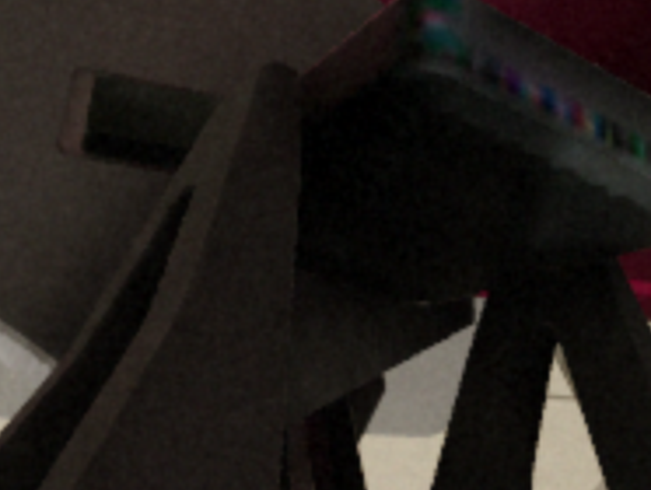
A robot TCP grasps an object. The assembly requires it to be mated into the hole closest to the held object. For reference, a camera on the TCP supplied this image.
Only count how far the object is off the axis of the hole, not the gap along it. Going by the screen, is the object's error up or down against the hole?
The error is down on the screen.

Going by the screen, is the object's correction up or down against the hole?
The correction is up on the screen.

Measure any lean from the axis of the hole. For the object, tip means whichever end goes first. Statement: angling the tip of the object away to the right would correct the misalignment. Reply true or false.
true

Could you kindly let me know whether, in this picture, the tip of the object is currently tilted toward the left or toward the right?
The tip is tilted toward the left.

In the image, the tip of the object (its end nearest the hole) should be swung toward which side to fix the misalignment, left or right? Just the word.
right

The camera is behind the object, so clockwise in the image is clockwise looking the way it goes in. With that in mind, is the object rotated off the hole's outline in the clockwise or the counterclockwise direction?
It's rotated off in the clockwise direction.

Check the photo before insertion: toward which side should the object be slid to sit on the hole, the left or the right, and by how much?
The left, 10 mm

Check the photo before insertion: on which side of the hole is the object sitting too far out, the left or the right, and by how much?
The right, 10 mm

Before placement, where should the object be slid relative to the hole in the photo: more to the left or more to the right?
It should be slid more to the left.

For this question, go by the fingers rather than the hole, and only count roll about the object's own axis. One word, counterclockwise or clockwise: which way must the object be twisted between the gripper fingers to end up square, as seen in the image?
clockwise
